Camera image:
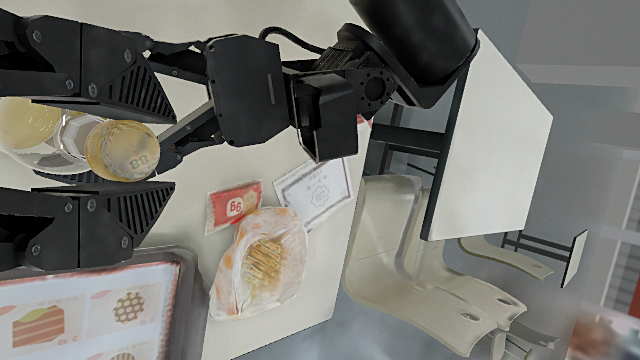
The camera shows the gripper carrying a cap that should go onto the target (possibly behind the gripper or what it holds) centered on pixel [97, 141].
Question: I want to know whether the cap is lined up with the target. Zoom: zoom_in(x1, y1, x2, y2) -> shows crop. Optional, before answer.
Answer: zoom_in(60, 80, 190, 210)
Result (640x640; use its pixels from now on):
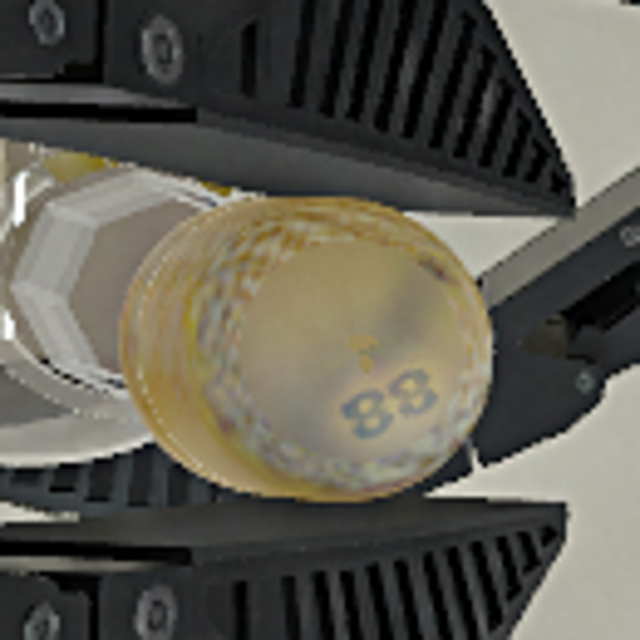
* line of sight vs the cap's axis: 23.7 degrees
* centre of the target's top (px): (184, 300)
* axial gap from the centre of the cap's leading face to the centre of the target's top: 17.5 mm
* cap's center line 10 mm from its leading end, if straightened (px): (321, 361)
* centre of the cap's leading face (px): (279, 347)
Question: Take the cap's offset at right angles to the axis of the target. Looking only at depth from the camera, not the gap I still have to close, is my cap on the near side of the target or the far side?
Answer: It's on the far side.
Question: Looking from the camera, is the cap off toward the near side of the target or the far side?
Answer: Far side
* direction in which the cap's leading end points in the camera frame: [-0.78, -0.07, 0.62]
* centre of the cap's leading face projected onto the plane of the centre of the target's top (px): (212, 324)
